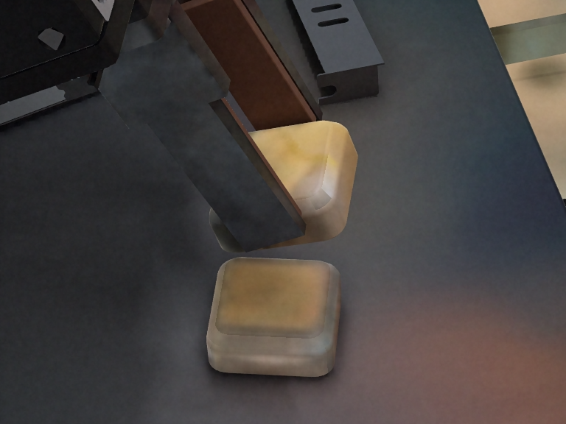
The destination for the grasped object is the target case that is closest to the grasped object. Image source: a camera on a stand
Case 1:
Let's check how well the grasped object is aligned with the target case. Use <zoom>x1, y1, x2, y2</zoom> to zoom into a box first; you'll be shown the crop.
<zoom>100, 60, 420, 380</zoom>
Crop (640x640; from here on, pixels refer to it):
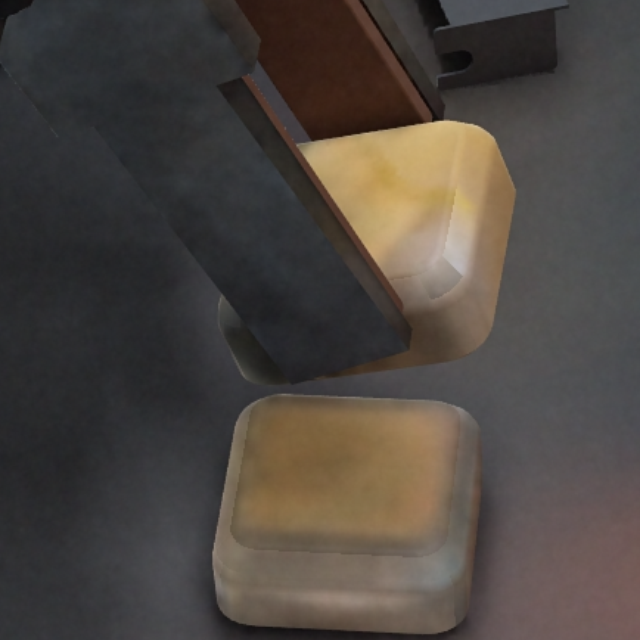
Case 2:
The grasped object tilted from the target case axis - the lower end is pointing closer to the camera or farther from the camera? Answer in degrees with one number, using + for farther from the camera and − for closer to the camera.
-3
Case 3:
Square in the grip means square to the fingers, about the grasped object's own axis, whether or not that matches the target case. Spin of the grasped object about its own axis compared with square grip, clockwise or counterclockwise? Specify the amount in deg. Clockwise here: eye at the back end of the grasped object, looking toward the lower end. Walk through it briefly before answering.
Across its lower end, its midline runs from (258, 301) to (507, 265)
Square in the fingers, that would run from (257, 305) to (507, 262)
So it's rolled about 2° clockwise
Final answer: clockwise, 2°
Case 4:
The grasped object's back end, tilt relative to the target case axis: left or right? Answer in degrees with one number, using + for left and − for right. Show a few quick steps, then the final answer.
Lower end at (381, 283)
10 mm back along its center line: (355, 227)
If it were straight, that would be at (377, 226)
The difference has a component of 21.7 px left
At about 8.01 px/mm, that's 21.7 / 8.01 = 2.7 mm
Its back end leans asin(2.7 / 10) = 16° that way, so its lower end points right
Final answer: +16
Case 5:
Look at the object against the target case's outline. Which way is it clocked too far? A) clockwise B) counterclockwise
A
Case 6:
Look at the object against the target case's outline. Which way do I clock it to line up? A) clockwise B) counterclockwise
B
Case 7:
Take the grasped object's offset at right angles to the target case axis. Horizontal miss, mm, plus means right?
6.3 mm
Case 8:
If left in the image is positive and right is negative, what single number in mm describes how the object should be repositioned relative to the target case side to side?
+6.3 mm
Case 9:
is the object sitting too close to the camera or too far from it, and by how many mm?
too close to the camera, 0.9 mm
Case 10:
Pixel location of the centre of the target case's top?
(346, 472)
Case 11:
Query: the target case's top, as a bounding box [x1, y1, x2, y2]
[219, 388, 469, 561]
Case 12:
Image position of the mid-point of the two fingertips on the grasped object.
(367, 236)
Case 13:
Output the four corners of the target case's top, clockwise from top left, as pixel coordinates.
(249, 388), (469, 397), (448, 561), (219, 550)
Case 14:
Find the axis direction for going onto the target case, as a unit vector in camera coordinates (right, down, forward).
[0.05, 0.72, 0.69]
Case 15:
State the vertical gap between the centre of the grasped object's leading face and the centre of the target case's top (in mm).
35.0 mm
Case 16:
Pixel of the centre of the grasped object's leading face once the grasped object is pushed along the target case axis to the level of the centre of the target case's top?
(394, 473)
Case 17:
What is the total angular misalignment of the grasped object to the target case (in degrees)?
16°
